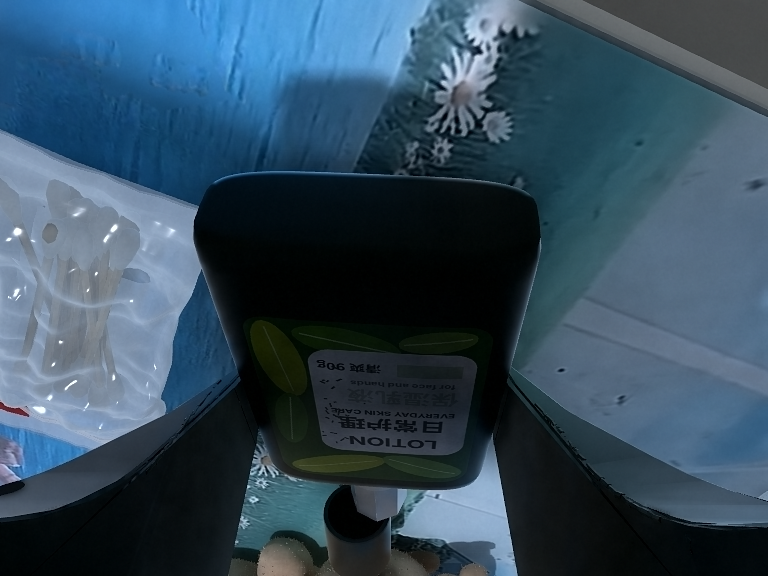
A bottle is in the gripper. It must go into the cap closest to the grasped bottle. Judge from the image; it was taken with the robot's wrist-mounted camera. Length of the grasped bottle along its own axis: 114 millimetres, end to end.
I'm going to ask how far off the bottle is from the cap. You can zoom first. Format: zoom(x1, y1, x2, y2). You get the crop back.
zoom(270, 296, 550, 576)
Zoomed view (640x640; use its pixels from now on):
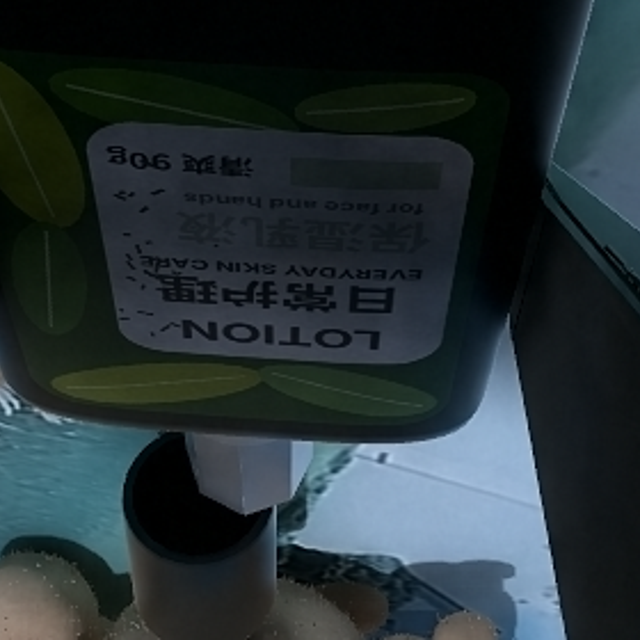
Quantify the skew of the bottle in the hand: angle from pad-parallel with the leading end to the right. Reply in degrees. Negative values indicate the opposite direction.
0
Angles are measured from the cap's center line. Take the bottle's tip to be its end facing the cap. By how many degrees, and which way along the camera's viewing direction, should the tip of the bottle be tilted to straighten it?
9° toward the camera
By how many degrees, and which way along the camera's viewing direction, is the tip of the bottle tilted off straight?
9° away from the camera
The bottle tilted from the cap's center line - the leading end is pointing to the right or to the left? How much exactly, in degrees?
1 degree right
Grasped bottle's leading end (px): [249, 452]
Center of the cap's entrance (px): [198, 492]
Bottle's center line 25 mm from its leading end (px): [245, 367]
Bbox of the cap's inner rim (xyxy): [133, 433, 265, 555]
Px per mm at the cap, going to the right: 7.3
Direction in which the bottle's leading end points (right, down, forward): [0.01, 0.66, 0.75]
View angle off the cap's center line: 31 degrees
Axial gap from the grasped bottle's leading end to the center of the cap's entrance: 9.4 mm
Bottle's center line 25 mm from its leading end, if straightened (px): [246, 337]
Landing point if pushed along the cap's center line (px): [250, 490]
